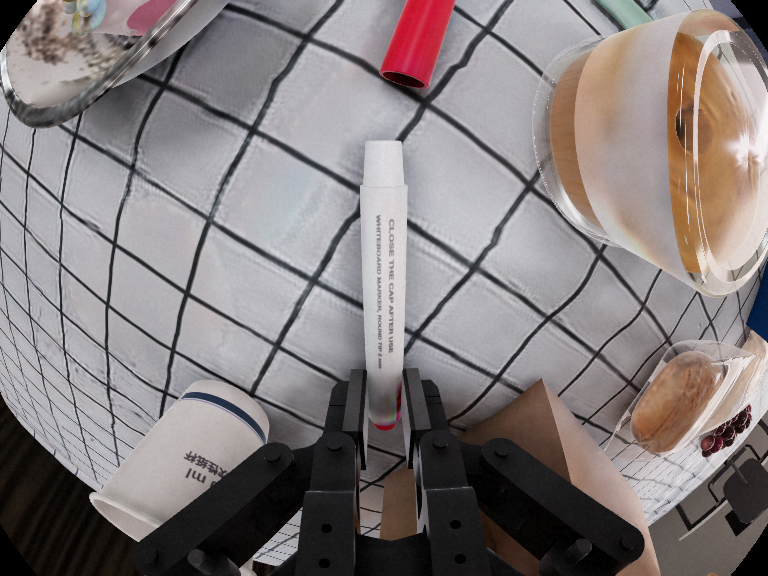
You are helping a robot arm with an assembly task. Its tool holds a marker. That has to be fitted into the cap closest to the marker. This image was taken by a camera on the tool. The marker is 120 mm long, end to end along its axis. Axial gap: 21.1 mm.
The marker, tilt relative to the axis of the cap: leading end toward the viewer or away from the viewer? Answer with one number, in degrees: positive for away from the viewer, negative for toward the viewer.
0.3
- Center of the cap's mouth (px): (403, 79)
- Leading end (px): (383, 141)
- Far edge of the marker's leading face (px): (383, 141)
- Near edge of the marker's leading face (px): (383, 140)
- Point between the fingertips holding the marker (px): (385, 396)
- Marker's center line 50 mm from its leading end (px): (384, 289)
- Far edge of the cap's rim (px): (402, 84)
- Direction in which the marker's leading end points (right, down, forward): [0.00, -0.91, -0.41]
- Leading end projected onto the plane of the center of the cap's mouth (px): (403, 79)
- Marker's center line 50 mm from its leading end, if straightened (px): (342, 283)
